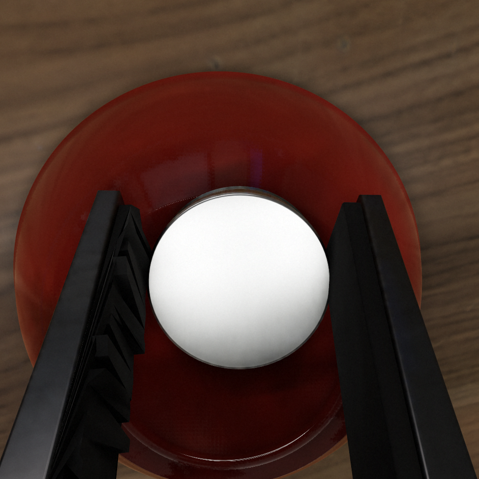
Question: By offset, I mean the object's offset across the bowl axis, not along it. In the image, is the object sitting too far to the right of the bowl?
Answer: Yes
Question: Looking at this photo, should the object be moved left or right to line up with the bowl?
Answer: It should be moved left.
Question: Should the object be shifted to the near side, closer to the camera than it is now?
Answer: No
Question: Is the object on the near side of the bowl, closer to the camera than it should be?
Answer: Yes
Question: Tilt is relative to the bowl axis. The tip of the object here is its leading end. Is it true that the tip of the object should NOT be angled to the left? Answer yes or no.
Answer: no
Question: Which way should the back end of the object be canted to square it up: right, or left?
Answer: It should be canted right.
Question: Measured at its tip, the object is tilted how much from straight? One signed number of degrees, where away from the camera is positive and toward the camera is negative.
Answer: +2.0°
